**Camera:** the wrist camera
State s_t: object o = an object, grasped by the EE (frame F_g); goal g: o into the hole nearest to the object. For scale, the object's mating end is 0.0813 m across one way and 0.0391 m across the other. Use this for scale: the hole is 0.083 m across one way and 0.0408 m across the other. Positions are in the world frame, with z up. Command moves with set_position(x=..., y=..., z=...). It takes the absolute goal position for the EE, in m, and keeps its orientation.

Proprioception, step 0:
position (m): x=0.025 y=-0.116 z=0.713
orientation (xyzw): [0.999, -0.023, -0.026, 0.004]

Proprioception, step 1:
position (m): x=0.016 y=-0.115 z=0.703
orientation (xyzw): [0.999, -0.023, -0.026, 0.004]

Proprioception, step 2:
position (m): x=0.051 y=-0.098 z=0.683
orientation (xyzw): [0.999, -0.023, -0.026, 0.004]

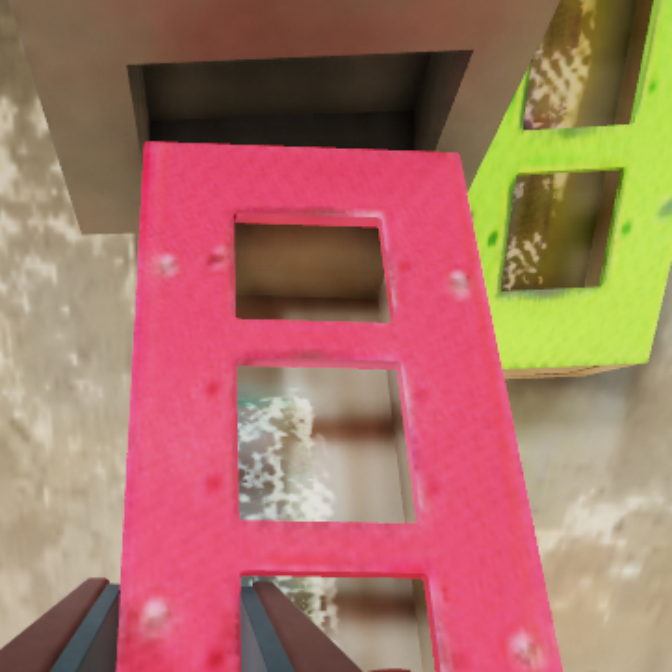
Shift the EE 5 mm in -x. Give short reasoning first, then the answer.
Now at x=0.051 y=-0.098 z=0.683
Move by x=-0.005 y=0.000 z=0.000
x: 0.051 - 0.005 = 0.046
y: -0.098 + 0.000 = -0.098
z: 0.683 + 0.000 = 0.683
Final answer: set_position(x=0.046, y=-0.098, z=0.683)
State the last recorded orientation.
[0.999, -0.023, -0.026, 0.004]
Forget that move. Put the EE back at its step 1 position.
set_position(x=0.016, y=-0.115, z=0.703)
